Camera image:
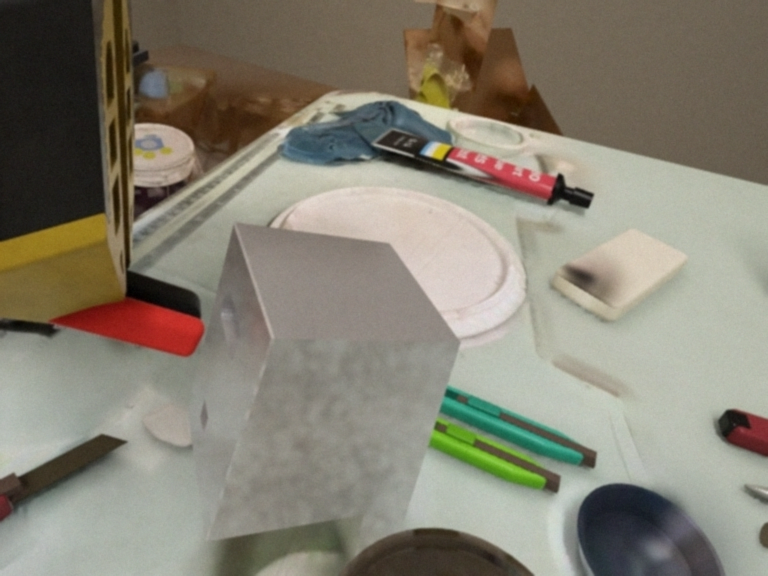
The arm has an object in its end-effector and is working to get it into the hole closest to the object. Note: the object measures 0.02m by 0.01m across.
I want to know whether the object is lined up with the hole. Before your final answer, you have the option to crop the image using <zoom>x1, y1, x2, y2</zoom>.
<zoom>90, 220, 270, 400</zoom>
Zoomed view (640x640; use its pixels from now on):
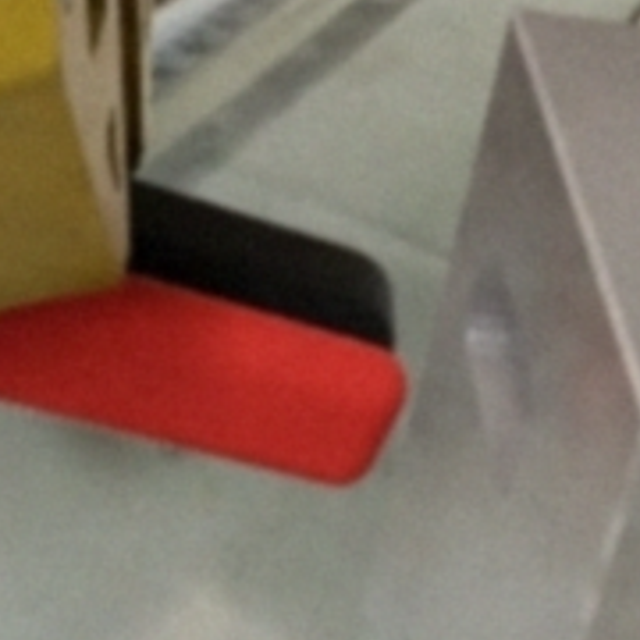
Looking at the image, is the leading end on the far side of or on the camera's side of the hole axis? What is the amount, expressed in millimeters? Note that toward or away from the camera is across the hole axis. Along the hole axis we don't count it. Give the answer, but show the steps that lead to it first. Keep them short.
Leading end at (387, 374), hole at (497, 362)
Gap along the axis ≈ 8.3 mm
Pushed straight in, it lands at (505, 378)
Its miss has a component of 9.3 px towards the camera
Scale that way ≈ 3.52 px/mm
Offset = 9.3 / 3.52 = 2.6 mm
=> 2.6 mm to the camera's side
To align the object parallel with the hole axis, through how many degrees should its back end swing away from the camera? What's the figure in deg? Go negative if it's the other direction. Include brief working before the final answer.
If it were straight, the object would be seen about 79° from end-on
It's seen about 77° from end-on
Its back end leans 79 - 77 = 2° towards the camera, so its leading end points away from the camera
=> 2
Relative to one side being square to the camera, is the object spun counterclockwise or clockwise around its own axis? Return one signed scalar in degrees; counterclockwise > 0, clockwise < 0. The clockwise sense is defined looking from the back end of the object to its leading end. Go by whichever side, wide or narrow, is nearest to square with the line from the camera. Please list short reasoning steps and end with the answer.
Across its leading end, its midline runs from (360, 427) to (414, 320)
Square to the camera, that would run from (364, 439) to (409, 310)
So it's rolled about 30° clockwise
=> -30
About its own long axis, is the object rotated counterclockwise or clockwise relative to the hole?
counterclockwise
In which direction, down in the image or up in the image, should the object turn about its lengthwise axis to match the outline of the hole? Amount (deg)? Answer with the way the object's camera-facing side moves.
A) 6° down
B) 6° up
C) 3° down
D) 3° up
A
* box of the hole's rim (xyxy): [467, 247, 532, 493]
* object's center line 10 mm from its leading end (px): (243, 332)
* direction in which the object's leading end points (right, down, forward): [0.80, 0.32, 0.50]
